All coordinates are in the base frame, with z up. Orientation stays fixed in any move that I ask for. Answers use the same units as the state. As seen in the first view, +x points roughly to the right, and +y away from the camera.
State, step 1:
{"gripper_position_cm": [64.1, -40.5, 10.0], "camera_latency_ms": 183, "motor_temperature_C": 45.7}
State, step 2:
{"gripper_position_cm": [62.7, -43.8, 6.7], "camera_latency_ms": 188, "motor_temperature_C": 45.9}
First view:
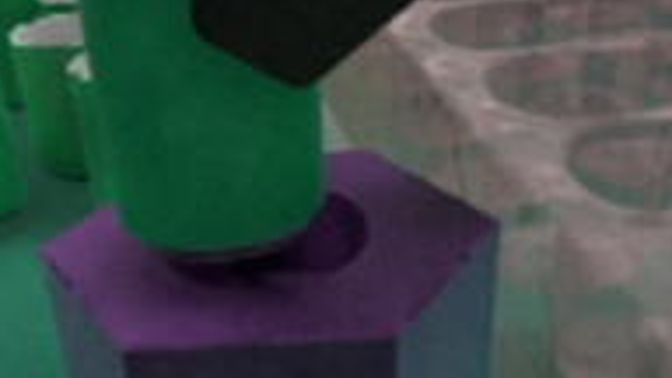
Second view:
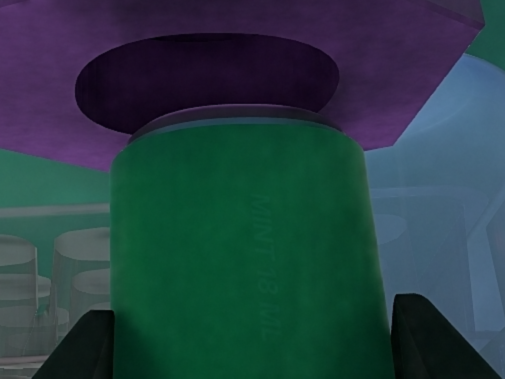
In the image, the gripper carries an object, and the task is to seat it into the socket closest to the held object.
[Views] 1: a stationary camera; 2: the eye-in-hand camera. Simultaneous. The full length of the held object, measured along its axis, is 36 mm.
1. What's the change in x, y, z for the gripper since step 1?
[-1.4, -3.3, -3.3]

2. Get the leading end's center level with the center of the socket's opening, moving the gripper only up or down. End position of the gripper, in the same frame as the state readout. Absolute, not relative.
[62.7, -43.8, 6.3]
